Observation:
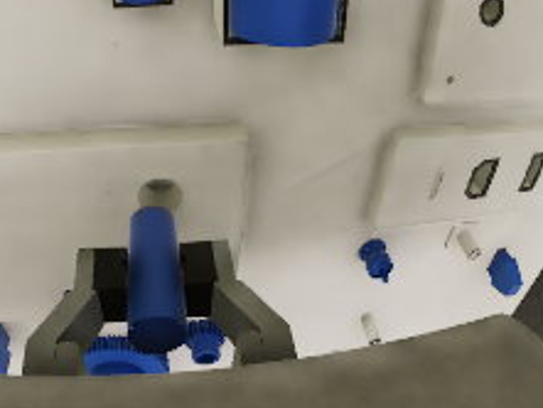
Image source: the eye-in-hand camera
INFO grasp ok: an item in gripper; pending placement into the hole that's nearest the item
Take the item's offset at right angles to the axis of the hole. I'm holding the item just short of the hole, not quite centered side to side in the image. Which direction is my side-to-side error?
Leftward.

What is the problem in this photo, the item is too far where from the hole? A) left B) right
A

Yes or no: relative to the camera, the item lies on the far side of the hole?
No

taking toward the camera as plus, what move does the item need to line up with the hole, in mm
-4.4 mm

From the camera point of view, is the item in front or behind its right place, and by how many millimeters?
In front, 4.4 mm

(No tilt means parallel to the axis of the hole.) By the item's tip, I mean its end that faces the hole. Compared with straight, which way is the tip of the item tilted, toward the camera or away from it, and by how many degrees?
Away from the camera, 6°

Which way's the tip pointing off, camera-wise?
Away from the camera.
